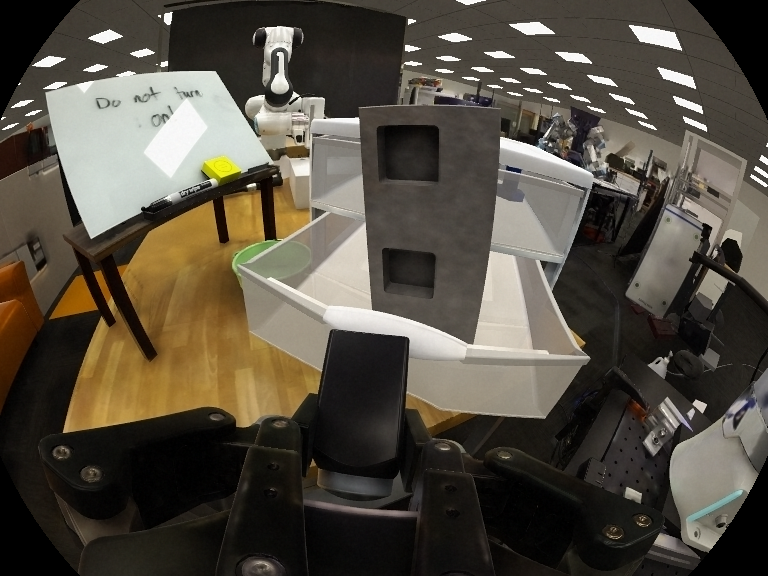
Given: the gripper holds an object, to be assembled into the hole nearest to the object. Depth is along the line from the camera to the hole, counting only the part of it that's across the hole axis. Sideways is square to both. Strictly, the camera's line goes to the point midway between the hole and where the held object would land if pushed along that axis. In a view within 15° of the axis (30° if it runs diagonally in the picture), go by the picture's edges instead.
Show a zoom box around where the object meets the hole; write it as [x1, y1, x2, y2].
[180, 130, 570, 520]
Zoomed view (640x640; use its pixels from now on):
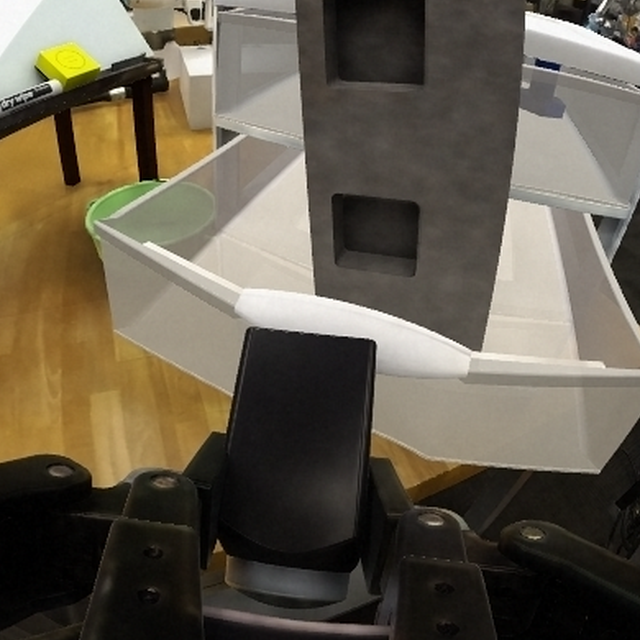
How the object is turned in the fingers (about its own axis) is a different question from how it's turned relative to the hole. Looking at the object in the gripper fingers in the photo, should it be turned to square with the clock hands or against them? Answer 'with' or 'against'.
with
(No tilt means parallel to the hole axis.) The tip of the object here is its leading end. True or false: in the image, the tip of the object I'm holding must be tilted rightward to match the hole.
True
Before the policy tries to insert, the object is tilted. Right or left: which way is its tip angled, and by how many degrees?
Left, 16.9 degrees
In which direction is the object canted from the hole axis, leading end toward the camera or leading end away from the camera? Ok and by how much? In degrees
Toward, 16.7°
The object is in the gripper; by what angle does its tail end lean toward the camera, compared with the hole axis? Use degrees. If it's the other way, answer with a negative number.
-16.7
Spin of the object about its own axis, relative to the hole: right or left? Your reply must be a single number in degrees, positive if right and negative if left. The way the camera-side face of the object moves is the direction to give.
6.4
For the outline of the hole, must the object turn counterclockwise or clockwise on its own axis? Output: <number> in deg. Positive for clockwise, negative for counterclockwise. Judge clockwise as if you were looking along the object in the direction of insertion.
-6.4
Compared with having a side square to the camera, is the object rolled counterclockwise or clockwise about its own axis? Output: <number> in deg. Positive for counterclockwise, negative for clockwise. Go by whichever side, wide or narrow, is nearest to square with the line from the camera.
6.1
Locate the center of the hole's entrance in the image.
(374, 236)
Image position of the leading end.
(313, 358)
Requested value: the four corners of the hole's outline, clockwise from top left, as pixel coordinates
(331, 192), (420, 202), (415, 278), (334, 266)
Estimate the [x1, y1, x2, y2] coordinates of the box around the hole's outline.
[331, 192, 420, 278]
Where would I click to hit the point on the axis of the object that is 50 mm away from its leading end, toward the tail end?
(288, 529)
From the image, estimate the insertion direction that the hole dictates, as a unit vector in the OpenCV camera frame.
[0.31, -0.52, 0.80]
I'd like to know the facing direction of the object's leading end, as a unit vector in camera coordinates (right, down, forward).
[0.11, -0.81, 0.58]
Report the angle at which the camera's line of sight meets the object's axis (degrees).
66.7°
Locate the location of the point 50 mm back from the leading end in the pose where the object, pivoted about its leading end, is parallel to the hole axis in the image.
(239, 501)
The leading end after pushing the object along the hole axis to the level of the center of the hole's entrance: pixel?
(374, 237)
